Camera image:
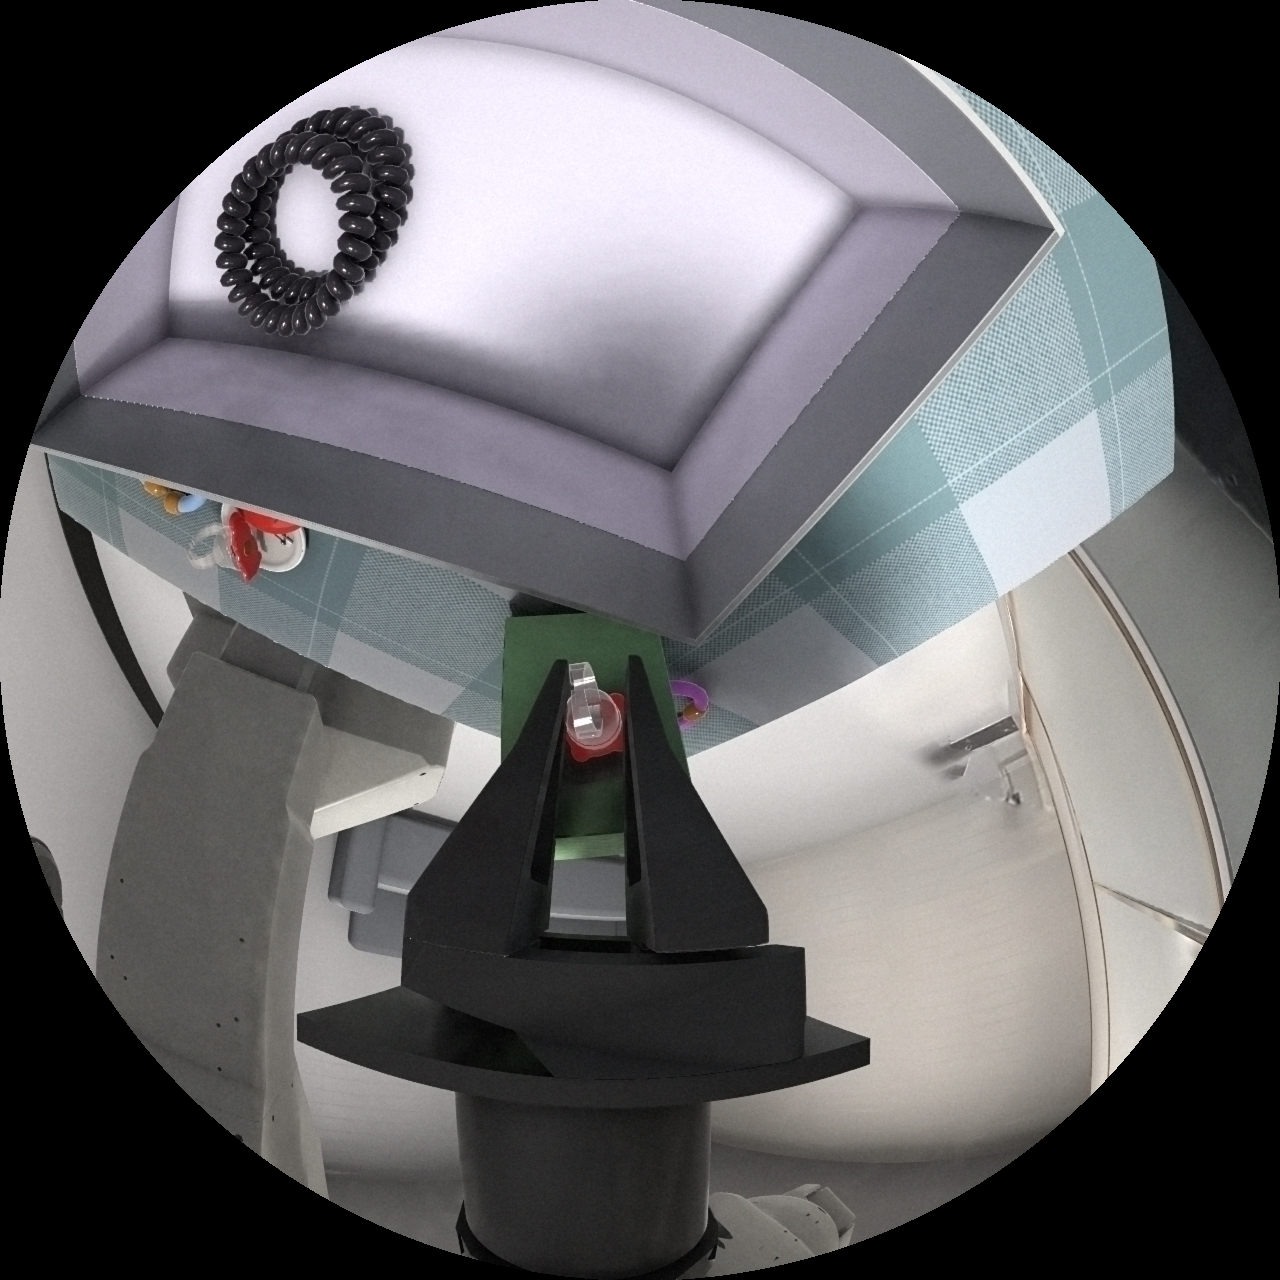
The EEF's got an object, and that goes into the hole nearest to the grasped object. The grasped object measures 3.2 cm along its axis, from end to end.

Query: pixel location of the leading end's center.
(596, 726)
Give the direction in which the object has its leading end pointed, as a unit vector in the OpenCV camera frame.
[0.06, 0.49, 0.87]
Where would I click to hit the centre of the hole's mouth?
(597, 733)
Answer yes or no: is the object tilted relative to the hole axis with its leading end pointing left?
No
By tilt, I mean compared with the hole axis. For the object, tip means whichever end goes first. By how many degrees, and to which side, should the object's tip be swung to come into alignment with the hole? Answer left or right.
9 degrees, left
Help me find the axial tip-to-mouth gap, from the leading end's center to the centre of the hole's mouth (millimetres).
4.2 mm
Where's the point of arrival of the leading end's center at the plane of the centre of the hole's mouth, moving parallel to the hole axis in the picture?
(596, 732)
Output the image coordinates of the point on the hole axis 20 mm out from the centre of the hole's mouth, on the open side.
(598, 701)
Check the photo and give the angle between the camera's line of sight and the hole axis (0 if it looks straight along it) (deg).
26 degrees
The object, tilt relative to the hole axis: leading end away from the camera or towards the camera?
Away
